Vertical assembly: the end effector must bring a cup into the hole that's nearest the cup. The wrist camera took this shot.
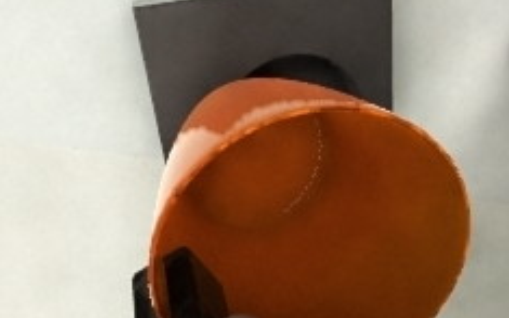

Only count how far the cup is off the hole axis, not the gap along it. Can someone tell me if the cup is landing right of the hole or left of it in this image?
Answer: It's landing left of it.
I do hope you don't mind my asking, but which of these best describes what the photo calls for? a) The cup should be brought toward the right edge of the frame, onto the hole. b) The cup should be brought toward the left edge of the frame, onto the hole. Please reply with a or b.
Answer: a
